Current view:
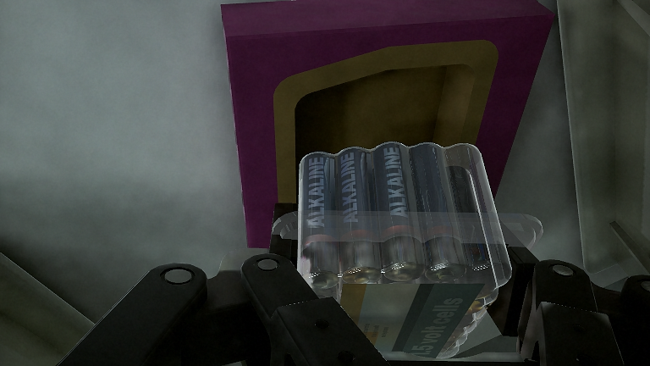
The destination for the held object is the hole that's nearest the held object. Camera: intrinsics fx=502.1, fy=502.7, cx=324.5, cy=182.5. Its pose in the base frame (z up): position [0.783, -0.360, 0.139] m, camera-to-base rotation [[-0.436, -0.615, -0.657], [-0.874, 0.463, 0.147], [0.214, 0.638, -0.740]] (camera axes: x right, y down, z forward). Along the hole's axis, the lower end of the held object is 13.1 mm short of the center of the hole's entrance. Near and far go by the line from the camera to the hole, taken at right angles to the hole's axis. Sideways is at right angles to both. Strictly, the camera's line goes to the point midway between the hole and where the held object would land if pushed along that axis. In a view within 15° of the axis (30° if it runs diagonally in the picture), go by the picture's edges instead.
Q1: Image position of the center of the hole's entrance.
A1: (378, 160)
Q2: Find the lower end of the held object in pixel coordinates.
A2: (379, 203)
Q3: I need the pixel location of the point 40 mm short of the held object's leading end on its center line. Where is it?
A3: (389, 313)
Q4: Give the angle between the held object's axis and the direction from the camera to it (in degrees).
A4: 55 degrees
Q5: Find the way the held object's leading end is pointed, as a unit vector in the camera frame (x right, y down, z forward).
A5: [-0.01, -0.79, 0.61]
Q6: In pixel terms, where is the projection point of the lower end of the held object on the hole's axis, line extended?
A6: (390, 183)
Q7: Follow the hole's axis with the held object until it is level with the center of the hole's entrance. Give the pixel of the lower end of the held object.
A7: (368, 179)
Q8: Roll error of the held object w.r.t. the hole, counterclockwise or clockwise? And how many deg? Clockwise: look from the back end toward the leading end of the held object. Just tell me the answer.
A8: 0 degrees
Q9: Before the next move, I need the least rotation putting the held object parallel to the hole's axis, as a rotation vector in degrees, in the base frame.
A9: [16, 5, 0]
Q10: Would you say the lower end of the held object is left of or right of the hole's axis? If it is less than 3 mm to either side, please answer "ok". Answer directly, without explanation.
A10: Left
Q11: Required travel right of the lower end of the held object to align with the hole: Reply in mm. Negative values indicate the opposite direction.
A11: 6
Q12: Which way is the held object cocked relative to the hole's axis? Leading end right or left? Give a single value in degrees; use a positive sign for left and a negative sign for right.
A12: -15
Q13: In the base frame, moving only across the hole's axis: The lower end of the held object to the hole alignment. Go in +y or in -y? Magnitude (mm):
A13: -y, 7 mm
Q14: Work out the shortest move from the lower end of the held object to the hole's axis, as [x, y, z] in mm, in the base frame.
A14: [6.0, -6.7, 0.0]
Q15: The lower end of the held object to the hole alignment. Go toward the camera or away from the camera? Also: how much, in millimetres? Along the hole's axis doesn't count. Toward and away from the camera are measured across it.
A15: Toward, 6 mm
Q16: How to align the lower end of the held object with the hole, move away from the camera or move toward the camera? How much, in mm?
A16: Toward, 6 mm
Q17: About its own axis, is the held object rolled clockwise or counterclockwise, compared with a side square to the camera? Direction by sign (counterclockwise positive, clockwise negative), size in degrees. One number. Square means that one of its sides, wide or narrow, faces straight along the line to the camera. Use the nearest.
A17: -10
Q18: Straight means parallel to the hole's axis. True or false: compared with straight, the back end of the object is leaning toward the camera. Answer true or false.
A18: false
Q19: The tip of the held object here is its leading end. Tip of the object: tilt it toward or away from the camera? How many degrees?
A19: Away, 6°
